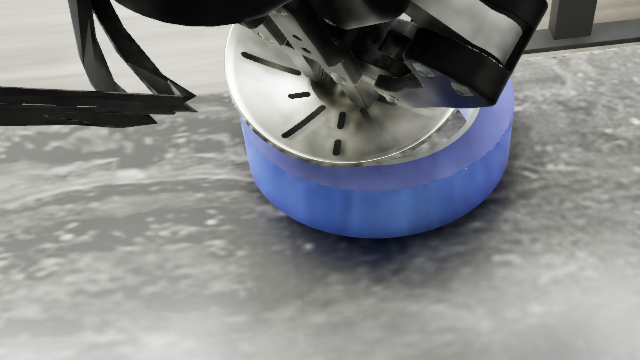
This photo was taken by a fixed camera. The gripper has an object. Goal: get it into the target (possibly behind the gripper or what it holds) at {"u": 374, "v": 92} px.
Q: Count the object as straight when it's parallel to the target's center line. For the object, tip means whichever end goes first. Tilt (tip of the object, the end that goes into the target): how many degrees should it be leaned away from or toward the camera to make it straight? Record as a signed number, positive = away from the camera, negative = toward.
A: -21°
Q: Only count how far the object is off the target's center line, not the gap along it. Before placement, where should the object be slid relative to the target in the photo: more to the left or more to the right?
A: It should be slid more to the right.
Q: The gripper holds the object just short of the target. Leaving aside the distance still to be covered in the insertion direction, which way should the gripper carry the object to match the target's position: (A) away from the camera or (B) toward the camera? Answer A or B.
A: A
